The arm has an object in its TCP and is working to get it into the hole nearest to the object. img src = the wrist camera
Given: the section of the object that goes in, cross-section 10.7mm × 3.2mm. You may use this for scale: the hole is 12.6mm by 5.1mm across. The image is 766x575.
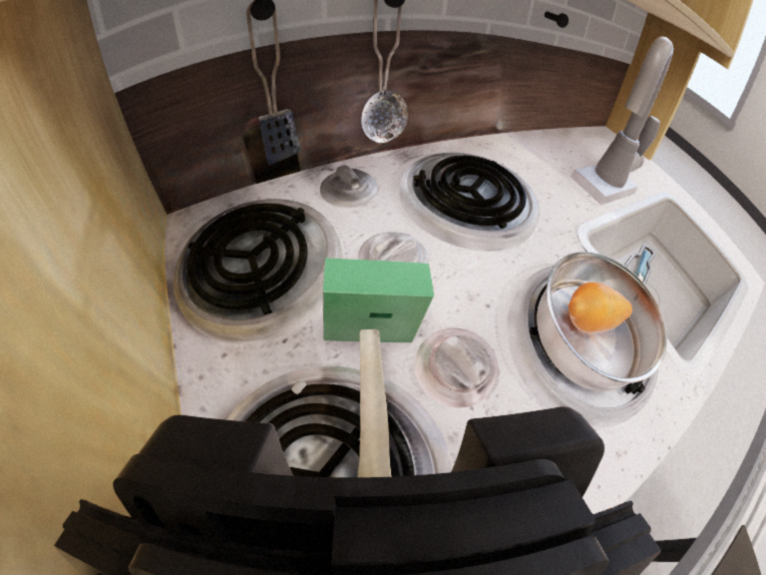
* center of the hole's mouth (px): [380, 315]
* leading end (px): [369, 330]
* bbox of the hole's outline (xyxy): [369, 312, 392, 318]
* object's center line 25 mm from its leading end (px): [370, 374]
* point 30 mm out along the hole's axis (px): [383, 365]
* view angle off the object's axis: 60.7°
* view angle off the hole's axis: 58.9°
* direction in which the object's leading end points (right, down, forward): [-0.04, -0.80, 0.60]
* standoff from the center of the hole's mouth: 9.8 mm
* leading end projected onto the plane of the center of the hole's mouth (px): [368, 315]
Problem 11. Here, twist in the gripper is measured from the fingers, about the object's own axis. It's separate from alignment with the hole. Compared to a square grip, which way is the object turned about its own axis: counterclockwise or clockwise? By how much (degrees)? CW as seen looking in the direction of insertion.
3.2° counterclockwise
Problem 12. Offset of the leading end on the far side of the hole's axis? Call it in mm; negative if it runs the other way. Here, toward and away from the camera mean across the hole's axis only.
-0.8
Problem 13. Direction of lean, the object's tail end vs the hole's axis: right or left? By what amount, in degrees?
0.8° left
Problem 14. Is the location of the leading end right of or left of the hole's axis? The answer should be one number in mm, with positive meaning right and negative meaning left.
-6.6
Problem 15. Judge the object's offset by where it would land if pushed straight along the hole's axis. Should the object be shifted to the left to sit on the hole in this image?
No
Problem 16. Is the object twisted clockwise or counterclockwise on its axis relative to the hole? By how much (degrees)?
10.0° counterclockwise
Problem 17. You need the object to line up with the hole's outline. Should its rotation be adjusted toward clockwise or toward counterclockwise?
It should be adjusted toward clockwise.
